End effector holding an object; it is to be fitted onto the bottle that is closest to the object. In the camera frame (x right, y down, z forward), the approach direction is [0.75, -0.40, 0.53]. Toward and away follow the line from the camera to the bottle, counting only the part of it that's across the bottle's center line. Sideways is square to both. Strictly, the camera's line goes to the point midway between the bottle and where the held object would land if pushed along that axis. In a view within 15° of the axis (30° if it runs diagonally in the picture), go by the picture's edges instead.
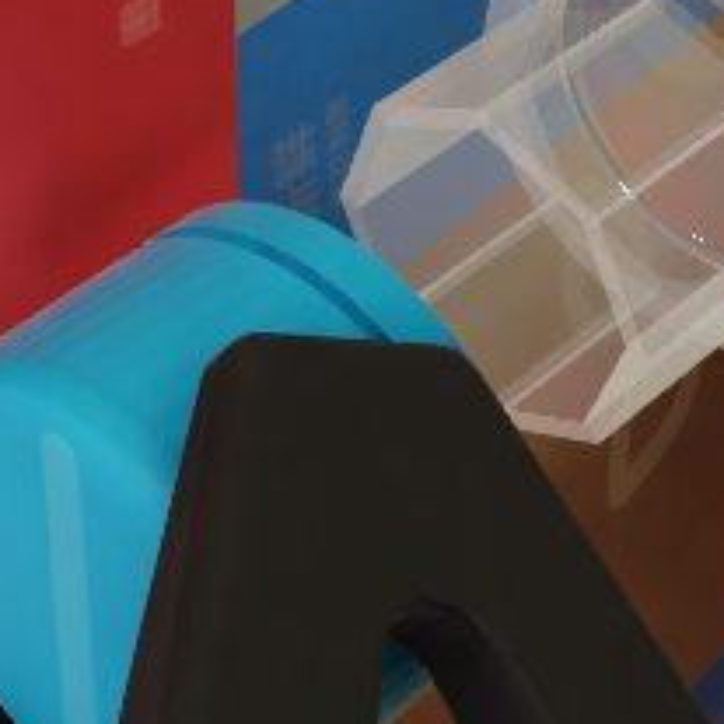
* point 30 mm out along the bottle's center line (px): (120, 534)
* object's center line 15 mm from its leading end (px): (143, 563)
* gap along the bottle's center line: 14.5 mm
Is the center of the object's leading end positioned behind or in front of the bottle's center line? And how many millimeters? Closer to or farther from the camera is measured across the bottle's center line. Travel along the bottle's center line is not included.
2.4 mm behind
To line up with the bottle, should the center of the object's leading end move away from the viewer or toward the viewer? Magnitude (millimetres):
2.4 mm toward
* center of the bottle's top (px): (484, 272)
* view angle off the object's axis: 54°
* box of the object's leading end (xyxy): [140, 201, 529, 654]
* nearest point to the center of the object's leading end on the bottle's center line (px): (319, 391)
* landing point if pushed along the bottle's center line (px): (484, 311)
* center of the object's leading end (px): (321, 431)
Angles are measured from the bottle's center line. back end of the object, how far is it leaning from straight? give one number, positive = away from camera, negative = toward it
-6°
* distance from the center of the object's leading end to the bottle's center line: 3.1 mm
